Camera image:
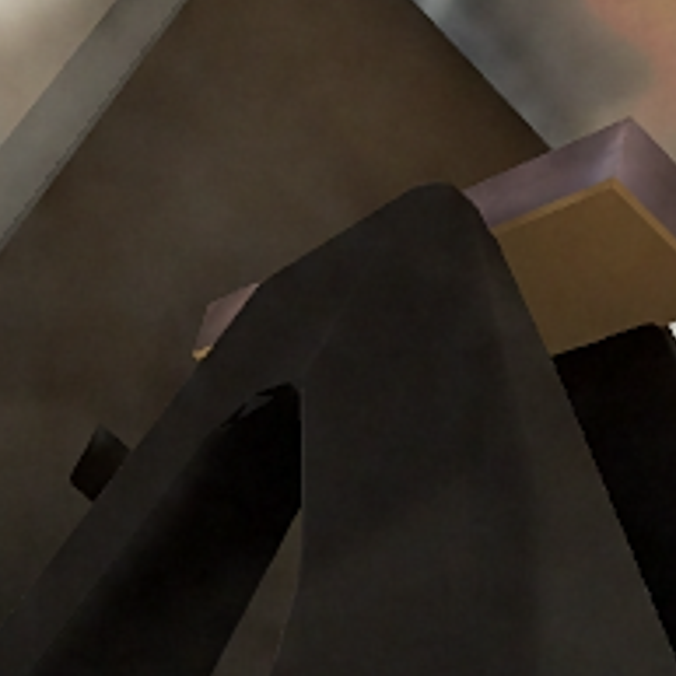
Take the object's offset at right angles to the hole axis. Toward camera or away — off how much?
8 mm away from the camera.

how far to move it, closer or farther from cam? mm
closer, 8 mm

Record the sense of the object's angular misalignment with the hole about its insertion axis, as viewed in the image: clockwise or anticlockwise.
anticlockwise

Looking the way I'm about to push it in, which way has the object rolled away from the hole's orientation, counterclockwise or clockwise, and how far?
Counterclockwise, 8°.

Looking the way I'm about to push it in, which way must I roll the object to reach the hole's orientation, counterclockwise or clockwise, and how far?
Clockwise, 8°.

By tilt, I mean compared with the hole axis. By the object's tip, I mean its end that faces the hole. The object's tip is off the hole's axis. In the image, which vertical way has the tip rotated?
Up

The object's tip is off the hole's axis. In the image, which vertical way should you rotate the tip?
Down

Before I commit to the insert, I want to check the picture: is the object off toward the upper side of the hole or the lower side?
It's off toward the upper side in the picture.

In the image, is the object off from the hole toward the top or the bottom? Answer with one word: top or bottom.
top
